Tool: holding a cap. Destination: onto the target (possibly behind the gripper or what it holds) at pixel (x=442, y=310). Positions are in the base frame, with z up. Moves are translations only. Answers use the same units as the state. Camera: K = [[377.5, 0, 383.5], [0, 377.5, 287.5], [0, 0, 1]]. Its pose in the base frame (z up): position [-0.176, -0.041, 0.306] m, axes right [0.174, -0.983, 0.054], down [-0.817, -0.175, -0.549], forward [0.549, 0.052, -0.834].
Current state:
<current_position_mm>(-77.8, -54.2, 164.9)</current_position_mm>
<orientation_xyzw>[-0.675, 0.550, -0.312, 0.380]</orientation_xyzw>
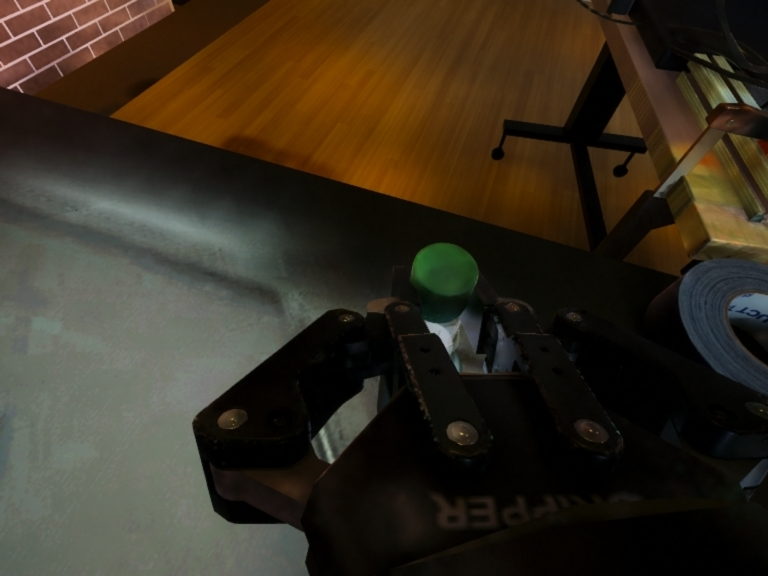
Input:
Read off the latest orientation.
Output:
[-0.675, 0.550, -0.312, 0.380]
